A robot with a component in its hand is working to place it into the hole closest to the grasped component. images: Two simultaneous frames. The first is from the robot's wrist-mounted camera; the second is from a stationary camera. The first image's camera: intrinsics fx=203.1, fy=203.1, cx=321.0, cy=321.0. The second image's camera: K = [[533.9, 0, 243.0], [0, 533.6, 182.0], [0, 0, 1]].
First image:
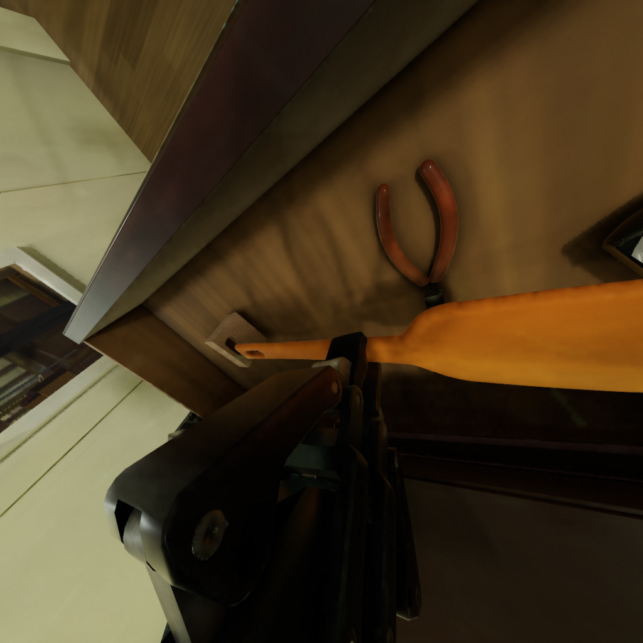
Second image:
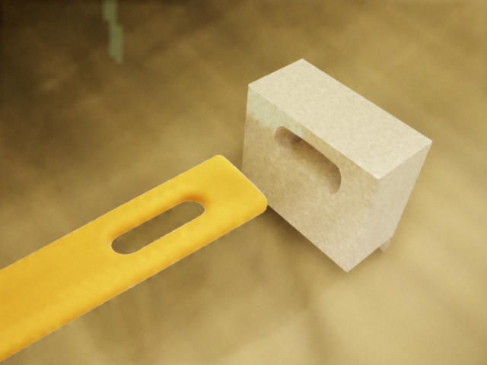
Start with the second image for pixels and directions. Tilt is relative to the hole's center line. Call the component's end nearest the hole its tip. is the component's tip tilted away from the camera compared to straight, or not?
no
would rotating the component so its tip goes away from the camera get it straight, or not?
yes
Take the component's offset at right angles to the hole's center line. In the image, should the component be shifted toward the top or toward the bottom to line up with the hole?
Toward the bottom
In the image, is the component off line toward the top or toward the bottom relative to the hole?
Toward the top
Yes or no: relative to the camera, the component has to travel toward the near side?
No
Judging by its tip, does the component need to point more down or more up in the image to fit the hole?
up
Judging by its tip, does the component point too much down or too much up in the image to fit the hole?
down
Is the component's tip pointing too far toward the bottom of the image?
Yes
